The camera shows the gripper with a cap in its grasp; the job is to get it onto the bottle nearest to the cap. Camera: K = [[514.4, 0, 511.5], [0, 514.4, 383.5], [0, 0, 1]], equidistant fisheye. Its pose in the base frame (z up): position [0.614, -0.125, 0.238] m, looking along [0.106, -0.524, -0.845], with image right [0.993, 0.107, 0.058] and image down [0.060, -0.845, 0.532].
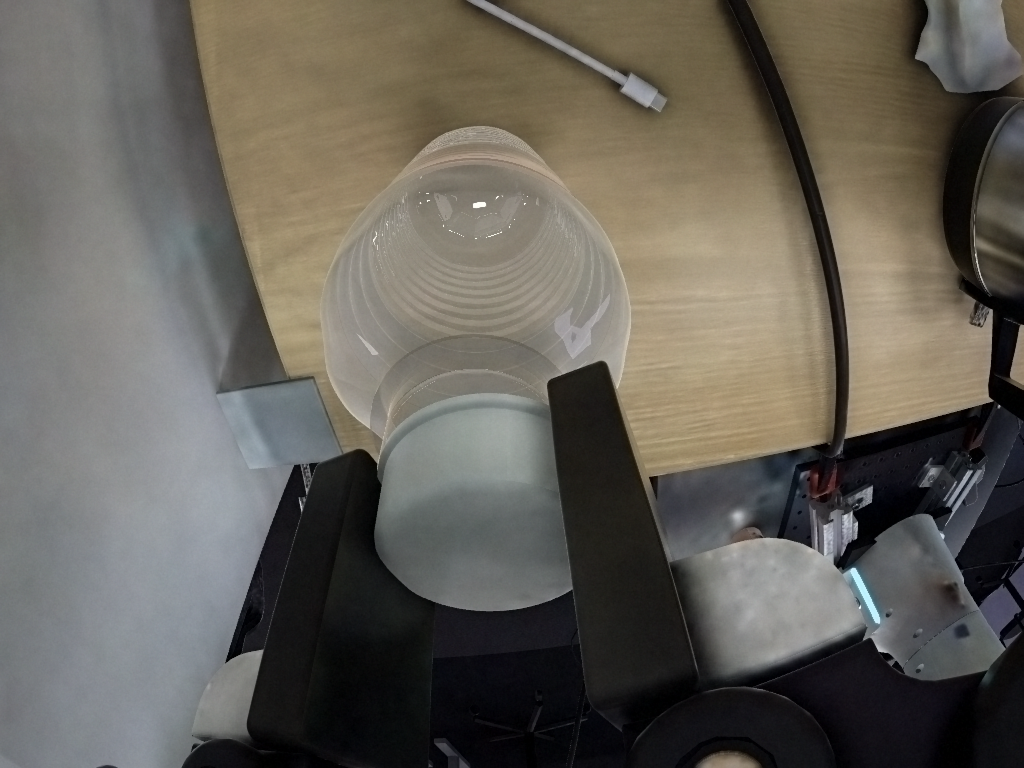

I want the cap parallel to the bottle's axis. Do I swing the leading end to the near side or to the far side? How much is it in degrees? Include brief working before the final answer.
If it were straight, the cap would be seen about 43° from end-on
It's seen about 46° from end-on
Its tail end leans 46 - 43 = 3° to the far side, so its leading end points to the near side
Final answer: far side, 3°
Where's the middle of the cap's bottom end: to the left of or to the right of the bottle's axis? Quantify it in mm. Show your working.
Leading end at [489, 481], bottle at [475, 447]
Gap along the axis ≈ 6.9 mm
Pushed straight on, it lands at [488, 447]
Its miss has a component of 13.6 px right
Scale that way ≈ 7.17 px/mm
Offset = 13.6 / 7.17 = 1.9 mm
Final answer: right, 1.9 mm
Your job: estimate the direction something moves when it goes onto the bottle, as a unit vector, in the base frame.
[0.00, 0.00, -1.00]
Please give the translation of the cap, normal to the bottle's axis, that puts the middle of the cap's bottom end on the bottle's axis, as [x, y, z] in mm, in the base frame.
[-1.9, 0.0, 0.0]
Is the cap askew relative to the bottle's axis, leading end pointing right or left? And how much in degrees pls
right, 2°
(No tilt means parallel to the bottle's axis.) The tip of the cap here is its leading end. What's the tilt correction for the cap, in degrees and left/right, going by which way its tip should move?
2° left
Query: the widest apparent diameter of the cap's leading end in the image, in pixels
222 px
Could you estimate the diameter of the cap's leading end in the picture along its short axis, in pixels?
154 px
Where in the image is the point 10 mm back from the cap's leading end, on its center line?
[489, 543]
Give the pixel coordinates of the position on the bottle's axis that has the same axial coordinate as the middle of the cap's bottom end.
[475, 480]
